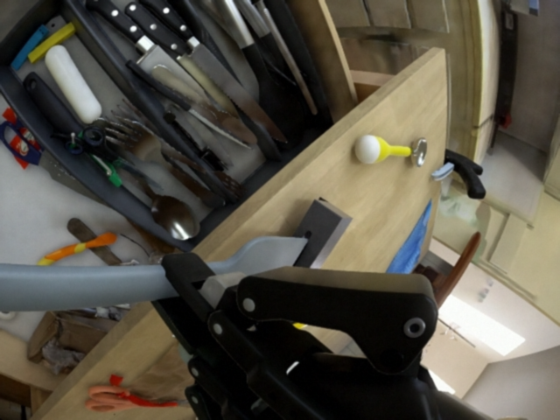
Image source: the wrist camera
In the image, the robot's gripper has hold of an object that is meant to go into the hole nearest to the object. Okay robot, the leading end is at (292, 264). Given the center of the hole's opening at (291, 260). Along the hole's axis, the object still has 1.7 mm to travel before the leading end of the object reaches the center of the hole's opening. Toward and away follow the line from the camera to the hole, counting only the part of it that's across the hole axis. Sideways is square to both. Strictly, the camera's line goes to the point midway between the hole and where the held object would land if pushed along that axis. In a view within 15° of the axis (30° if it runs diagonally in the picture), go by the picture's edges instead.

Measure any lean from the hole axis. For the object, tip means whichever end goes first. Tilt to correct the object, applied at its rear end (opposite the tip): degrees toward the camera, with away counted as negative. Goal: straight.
4°

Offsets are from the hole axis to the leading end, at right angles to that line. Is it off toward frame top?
No

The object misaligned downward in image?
Yes

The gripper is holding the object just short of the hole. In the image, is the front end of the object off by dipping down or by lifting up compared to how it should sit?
down

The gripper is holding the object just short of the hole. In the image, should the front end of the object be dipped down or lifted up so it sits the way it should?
up
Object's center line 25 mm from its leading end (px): (275, 267)
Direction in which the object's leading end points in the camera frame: [0.56, 0.09, 0.82]
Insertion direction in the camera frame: [0.49, 0.04, 0.87]
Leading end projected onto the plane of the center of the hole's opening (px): (293, 264)
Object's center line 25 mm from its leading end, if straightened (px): (277, 269)
